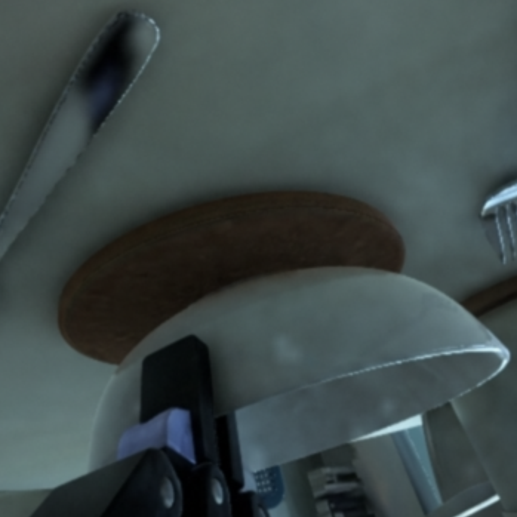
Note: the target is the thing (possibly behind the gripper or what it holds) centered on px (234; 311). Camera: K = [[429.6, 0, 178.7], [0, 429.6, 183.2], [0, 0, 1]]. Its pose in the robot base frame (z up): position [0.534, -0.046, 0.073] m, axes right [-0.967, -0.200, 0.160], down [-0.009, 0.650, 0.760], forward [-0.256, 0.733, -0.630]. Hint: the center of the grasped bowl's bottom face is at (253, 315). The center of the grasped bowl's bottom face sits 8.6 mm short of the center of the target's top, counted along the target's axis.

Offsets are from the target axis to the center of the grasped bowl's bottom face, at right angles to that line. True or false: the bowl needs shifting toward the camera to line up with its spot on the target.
False

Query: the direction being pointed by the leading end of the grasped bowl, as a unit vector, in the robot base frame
[0.06, 0.03, -1.00]

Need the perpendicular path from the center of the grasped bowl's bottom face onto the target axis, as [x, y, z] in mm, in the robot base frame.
[4.3, 12.5, 0.0]
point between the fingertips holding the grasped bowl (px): (187, 359)
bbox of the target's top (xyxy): [58, 208, 406, 369]
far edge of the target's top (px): (249, 358)
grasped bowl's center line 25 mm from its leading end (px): (270, 364)
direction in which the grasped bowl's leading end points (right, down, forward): [-0.22, -0.74, 0.64]
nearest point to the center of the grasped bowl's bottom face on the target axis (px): (238, 326)
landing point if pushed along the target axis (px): (248, 300)
